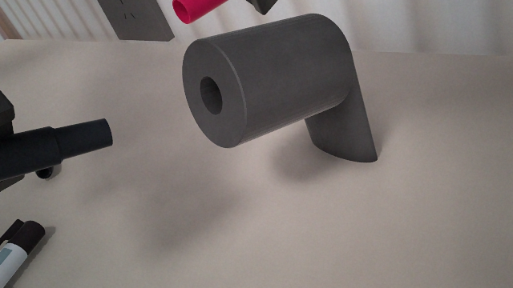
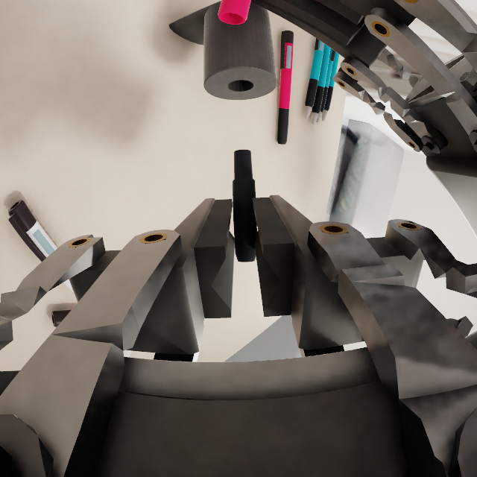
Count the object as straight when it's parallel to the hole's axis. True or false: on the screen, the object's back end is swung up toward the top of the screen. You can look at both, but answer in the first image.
True
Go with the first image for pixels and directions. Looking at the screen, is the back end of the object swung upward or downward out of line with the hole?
upward
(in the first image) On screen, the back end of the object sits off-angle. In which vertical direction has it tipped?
Up
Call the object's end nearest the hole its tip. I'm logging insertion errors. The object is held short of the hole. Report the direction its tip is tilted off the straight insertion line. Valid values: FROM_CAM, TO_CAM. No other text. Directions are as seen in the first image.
TO_CAM
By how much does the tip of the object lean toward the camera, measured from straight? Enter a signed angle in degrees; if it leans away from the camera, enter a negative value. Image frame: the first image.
3°
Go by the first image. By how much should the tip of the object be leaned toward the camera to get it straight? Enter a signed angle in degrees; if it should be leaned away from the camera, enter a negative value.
-3°
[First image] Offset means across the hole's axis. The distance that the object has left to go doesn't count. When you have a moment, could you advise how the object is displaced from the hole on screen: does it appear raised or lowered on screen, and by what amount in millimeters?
Lowered, 0.9 mm
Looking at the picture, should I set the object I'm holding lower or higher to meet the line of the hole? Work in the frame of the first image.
higher
